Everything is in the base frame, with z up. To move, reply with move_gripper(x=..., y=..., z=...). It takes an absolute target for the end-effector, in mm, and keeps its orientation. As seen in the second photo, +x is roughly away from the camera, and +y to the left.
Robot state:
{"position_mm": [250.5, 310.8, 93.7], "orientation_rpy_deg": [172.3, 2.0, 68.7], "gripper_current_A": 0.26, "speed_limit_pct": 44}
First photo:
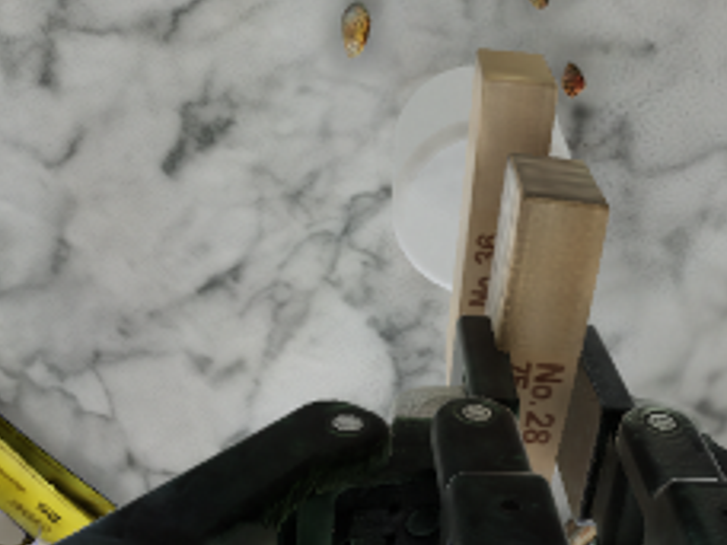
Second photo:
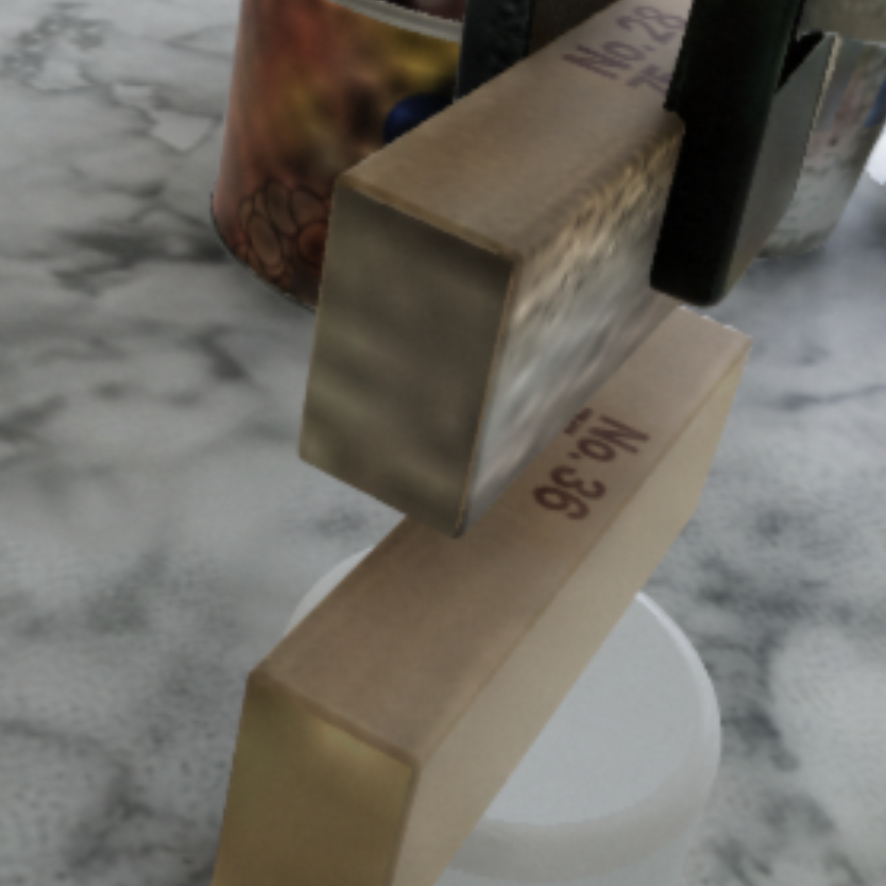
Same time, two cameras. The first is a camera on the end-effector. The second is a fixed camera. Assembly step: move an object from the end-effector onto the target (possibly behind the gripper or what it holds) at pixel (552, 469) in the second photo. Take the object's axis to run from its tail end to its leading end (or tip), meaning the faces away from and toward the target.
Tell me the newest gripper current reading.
0.26 A
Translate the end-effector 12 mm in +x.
move_gripper(x=262.5, y=310.8, z=93.7)
